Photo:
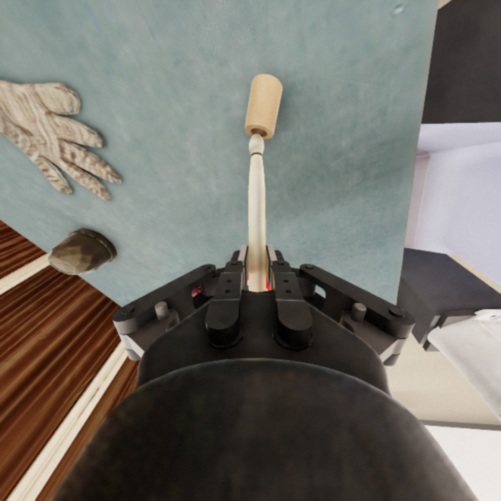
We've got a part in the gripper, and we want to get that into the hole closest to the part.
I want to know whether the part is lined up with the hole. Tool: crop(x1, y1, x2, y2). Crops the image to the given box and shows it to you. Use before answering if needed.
crop(210, 90, 310, 190)
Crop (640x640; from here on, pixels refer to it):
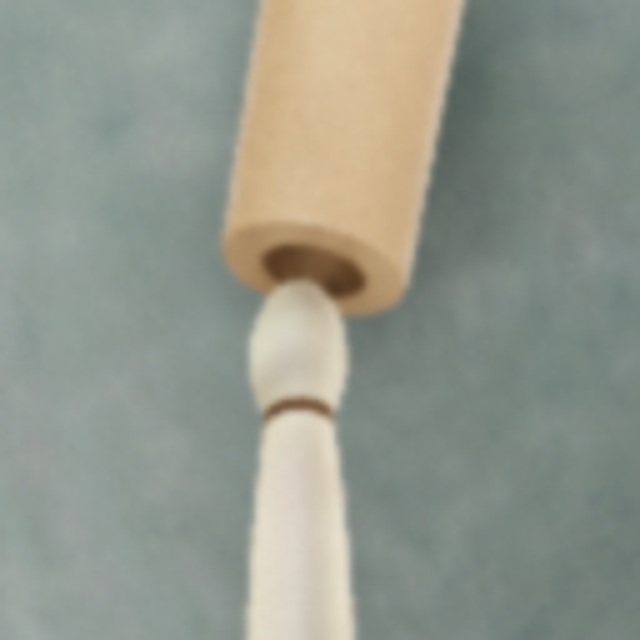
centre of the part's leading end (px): (298,290)
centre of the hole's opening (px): (313,272)
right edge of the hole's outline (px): (366,284)
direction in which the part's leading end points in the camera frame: [0.00, -1.00, 0.08]
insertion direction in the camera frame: [0.19, -0.95, -0.24]
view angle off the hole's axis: 67.9 degrees
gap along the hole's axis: 1.6 mm
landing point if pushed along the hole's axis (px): (300,278)
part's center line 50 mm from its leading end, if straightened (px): (239,623)
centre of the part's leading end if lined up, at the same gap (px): (311,284)

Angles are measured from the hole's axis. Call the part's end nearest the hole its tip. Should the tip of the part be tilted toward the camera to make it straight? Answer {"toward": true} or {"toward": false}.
{"toward": true}

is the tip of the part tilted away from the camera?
yes

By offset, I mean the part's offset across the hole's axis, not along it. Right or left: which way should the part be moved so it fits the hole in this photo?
right

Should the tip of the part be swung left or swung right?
It should be swung right.

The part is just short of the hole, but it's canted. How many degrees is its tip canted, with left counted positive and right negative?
+9.8°
